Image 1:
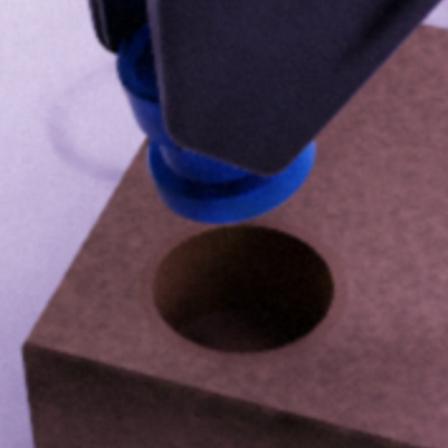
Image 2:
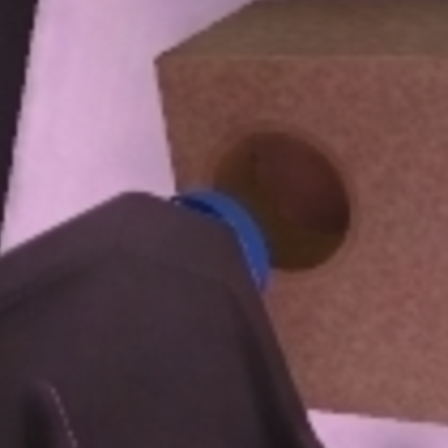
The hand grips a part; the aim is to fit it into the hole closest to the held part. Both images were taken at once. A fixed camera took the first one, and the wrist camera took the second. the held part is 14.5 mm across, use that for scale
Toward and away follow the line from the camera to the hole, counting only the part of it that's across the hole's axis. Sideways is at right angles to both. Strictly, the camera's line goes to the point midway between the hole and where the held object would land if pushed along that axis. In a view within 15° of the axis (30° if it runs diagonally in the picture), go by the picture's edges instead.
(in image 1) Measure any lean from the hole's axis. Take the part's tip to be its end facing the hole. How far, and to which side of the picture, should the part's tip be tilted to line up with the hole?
12° to the left

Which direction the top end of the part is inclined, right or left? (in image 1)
It is inclined to the left.

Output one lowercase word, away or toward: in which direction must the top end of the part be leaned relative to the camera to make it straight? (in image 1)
away
